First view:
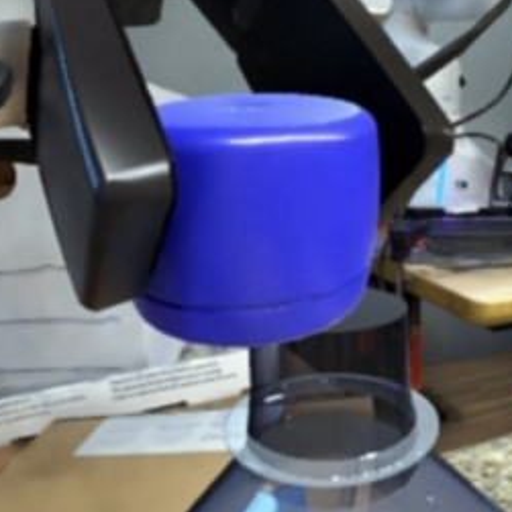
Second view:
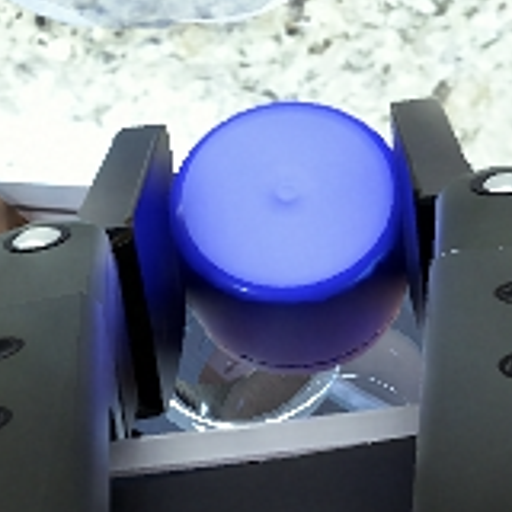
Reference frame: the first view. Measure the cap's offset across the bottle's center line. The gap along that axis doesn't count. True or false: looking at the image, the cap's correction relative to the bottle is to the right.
True

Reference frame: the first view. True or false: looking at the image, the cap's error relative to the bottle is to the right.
False

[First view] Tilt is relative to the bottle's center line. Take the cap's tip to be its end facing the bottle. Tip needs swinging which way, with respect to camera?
Toward the camera.

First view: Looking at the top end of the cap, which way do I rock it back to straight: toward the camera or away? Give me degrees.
Away from the camera, 12°

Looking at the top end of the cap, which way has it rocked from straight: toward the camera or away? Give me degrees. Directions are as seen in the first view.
Toward the camera, 12°

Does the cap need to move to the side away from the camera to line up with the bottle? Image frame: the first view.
Yes
